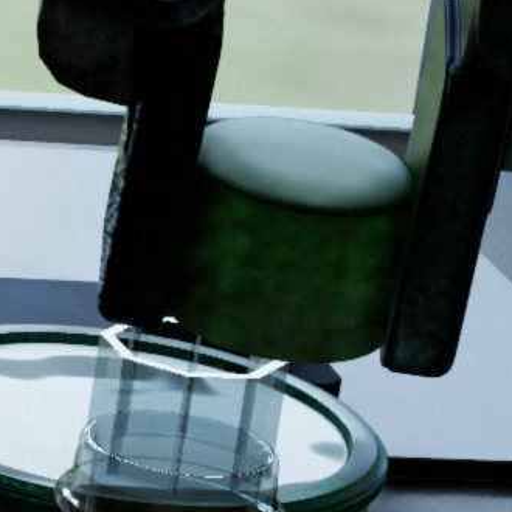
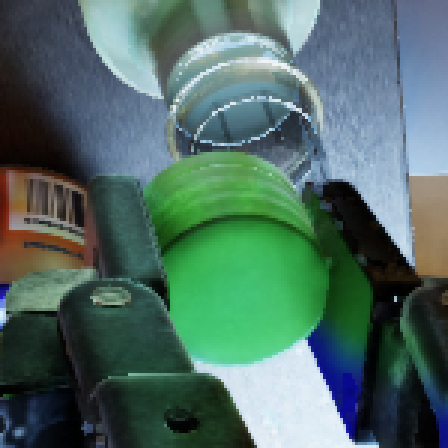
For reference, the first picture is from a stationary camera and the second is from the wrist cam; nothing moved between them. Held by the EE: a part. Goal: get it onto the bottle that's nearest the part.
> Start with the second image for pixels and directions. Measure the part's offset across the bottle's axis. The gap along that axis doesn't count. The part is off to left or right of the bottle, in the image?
Left
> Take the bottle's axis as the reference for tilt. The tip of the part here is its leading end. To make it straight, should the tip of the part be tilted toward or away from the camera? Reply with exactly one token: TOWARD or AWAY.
TOWARD
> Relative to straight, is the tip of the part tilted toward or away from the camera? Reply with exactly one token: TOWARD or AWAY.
AWAY
